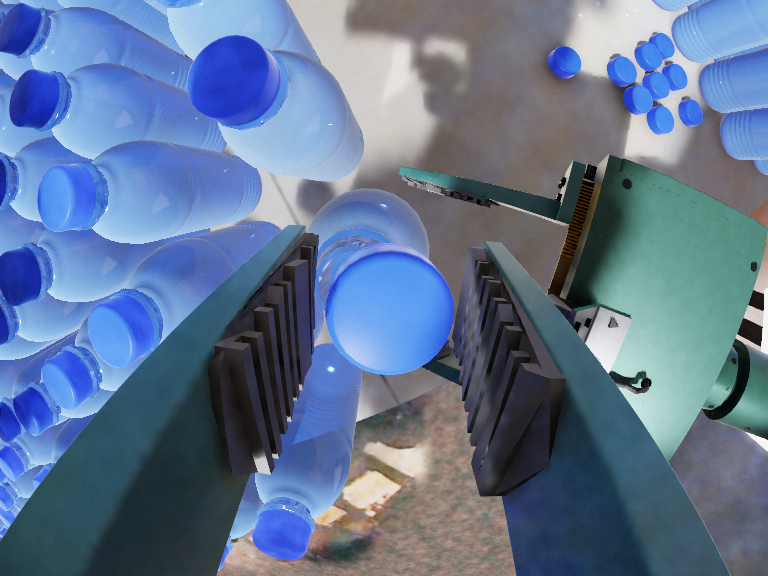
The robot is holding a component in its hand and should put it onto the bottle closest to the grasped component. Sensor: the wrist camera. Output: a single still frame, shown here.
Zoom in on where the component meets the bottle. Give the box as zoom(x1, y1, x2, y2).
zoom(240, 120, 500, 380)
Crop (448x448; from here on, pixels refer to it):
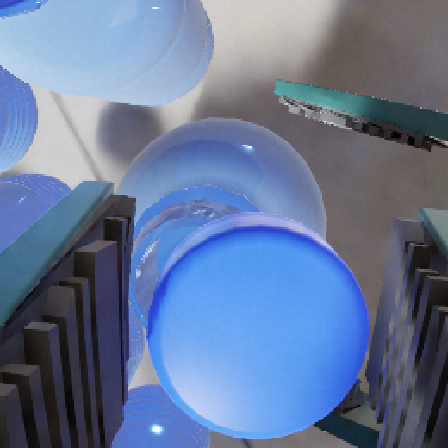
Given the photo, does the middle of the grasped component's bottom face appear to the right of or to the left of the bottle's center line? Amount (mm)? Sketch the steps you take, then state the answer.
Leading end at (253, 313), bottle at (196, 285)
Gap along the axis ≈ 17.0 mm
Pushed straight on, it lands at (254, 284)
Its miss has a component of 58.3 px right
Scale that way ≈ 5.86 px/mm
Offset = 58.3 / 5.86 = 9.9 mm
Final answer: 9.9 mm right
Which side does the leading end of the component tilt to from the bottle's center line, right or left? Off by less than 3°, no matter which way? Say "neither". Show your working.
Leading end at (253, 313)
10 mm back along its center line: (258, 332)
If it were straight, that would be at (253, 336)
The difference has a component of 5.2 px right
At about 7.78 px/mm, that's 5.2 / 7.78 = 0.7 mm
Its rear end leans asin(0.7 / 10) = 4° that way, so its leading end points left
Final answer: left
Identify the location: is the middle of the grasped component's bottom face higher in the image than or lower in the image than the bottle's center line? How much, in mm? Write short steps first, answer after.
Leading end at (253, 313), bottle at (196, 285)
Gap along the axis ≈ 17.0 mm
Pushed straight on, it lands at (254, 284)
Its miss has a component of 2.2 px toward the top of the picture
Scale that way ≈ 5.68 px/mm
Offset = 2.2 / 5.68 = 0.4 mm
Final answer: 0.4 mm higher
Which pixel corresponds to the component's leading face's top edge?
(253, 211)
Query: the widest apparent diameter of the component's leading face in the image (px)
201
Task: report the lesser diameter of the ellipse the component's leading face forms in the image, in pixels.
193
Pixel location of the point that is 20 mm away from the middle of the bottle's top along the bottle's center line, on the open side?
(182, 321)
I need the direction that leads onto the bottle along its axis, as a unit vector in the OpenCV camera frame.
[0.02, -0.26, 0.97]
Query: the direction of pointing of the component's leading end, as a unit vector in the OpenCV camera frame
[-0.05, -0.21, 0.98]
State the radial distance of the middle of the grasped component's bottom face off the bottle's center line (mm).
10.0
